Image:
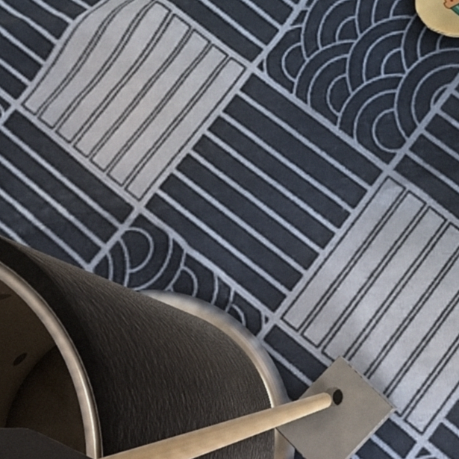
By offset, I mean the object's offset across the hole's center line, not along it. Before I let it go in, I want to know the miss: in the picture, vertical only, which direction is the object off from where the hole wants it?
Down

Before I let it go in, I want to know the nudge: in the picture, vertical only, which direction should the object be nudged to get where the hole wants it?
Up

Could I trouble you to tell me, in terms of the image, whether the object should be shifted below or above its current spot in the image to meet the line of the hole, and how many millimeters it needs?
Above, 1 mm

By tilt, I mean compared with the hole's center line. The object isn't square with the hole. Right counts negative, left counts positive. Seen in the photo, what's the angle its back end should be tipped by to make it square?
-6°

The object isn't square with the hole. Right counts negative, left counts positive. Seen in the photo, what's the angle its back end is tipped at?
6°

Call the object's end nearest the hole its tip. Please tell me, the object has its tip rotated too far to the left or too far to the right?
Too far to the right.

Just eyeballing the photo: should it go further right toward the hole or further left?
It should go further right.

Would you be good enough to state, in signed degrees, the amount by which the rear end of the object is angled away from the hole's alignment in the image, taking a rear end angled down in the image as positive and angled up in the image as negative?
+4°

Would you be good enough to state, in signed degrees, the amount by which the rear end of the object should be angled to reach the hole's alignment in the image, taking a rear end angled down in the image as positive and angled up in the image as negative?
-4°

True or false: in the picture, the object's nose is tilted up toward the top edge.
True
